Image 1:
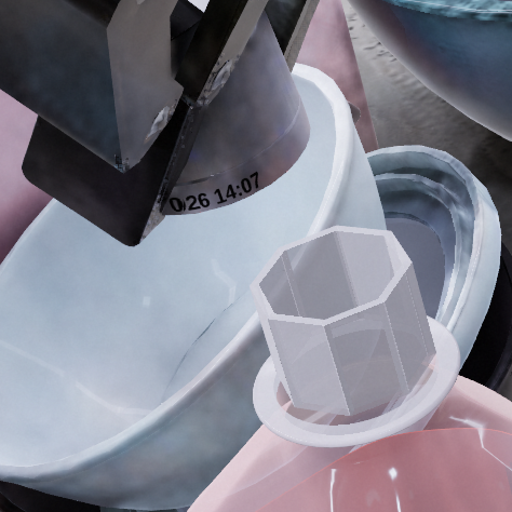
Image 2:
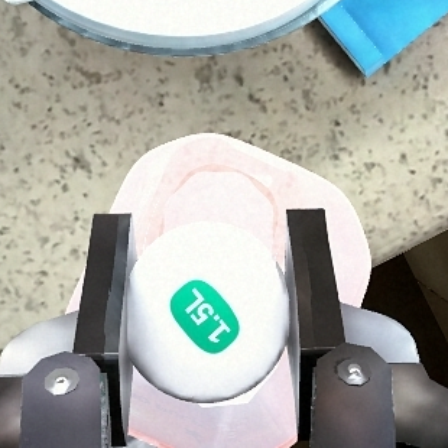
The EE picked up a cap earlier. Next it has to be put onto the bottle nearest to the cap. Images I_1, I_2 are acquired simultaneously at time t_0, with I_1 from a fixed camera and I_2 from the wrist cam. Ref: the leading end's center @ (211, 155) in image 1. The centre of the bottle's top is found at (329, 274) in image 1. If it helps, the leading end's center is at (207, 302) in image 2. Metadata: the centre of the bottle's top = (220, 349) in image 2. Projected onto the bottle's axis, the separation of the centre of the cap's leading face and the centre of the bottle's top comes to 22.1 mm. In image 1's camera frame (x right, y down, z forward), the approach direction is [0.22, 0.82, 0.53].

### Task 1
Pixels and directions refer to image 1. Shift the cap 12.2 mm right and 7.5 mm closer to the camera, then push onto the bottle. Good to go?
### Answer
Yes. It's already straight, so go ahead.
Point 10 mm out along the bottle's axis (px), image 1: (314, 222)
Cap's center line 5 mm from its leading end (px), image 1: (201, 128)
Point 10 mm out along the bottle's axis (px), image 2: (220, 360)
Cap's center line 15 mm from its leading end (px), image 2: (206, 313)
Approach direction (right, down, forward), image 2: [-0.04, 0.05, 1.00]
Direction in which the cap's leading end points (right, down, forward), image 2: [-0.04, 0.08, 1.00]
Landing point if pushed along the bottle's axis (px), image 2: (208, 284)
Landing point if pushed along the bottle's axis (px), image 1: (246, 270)
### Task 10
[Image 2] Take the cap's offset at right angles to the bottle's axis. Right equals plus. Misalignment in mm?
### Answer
-2.6 mm
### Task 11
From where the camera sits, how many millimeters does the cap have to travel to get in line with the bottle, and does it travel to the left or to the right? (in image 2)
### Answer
2.6 mm, to the right
